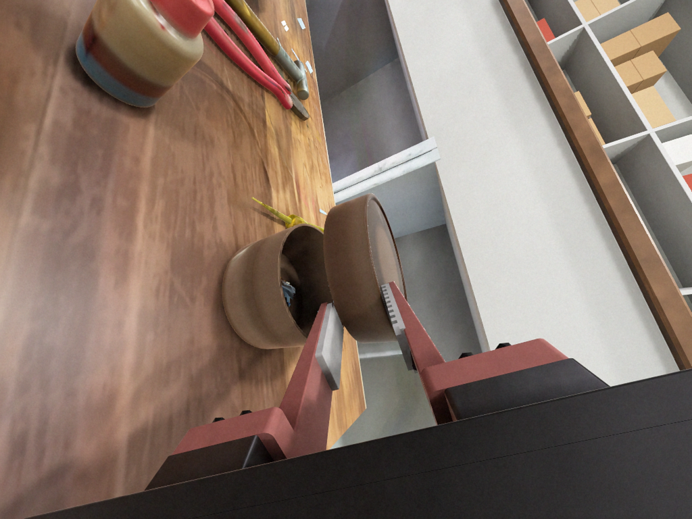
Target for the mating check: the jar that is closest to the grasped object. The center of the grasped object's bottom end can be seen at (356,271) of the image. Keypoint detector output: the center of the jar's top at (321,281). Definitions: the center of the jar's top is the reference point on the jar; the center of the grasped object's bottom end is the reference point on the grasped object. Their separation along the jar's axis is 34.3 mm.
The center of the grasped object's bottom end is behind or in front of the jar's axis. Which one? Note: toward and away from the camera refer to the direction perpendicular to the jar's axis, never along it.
in front
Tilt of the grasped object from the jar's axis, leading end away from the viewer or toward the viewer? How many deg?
toward, 3.1°
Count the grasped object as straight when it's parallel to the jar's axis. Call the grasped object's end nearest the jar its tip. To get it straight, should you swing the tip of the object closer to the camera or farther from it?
farther
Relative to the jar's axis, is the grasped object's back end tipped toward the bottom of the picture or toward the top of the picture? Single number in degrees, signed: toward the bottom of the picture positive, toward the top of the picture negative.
1.4
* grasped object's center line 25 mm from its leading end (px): (390,264)
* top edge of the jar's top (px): (307,223)
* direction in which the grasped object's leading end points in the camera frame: [-0.91, 0.22, 0.36]
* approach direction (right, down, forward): [-0.88, 0.24, 0.40]
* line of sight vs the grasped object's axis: 71.1°
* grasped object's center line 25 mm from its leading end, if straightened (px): (389,263)
